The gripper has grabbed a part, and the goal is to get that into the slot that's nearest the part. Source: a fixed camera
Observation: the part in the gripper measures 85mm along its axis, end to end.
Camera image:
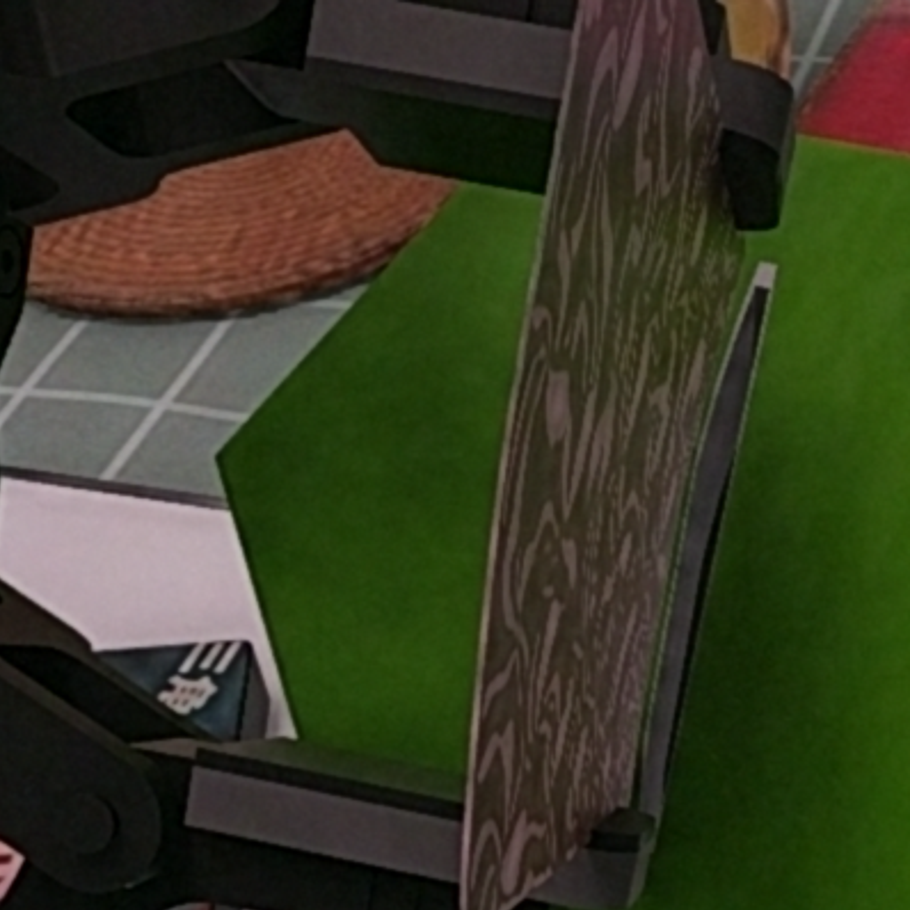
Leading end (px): [678, 537]
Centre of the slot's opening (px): [696, 552]
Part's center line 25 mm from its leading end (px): [655, 509]
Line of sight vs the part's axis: 7°
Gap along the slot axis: 5.2 mm
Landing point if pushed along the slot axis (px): [680, 551]
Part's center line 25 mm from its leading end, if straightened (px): [668, 455]

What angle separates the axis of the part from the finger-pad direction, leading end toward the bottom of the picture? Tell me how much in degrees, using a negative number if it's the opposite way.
0

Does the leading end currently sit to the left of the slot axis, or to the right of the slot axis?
Left

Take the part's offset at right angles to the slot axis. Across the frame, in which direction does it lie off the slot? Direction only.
left

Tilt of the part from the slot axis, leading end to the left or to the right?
Right

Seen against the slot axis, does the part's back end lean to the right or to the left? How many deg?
Left, 4°

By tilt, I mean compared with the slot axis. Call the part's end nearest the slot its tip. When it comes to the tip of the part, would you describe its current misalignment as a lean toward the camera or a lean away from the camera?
Away

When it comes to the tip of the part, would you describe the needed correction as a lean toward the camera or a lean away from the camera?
Toward
